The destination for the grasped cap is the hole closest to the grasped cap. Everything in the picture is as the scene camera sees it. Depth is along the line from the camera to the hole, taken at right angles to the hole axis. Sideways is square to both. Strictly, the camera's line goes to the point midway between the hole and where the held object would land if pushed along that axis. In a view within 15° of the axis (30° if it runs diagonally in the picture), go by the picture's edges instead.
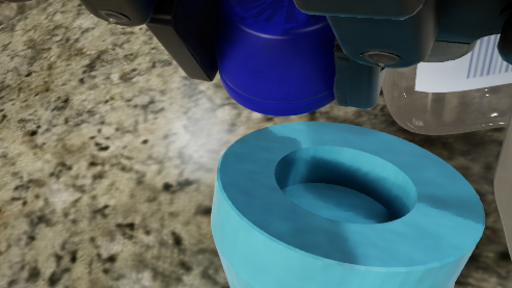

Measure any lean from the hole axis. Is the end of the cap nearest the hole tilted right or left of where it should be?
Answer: right

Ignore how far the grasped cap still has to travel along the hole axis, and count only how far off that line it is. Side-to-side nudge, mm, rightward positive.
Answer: 20.4 mm

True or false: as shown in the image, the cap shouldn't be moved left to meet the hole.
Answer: True

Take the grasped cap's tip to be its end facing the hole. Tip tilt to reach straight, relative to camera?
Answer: 24° toward the camera.

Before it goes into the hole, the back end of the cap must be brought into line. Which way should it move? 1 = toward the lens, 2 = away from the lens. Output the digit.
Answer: 2
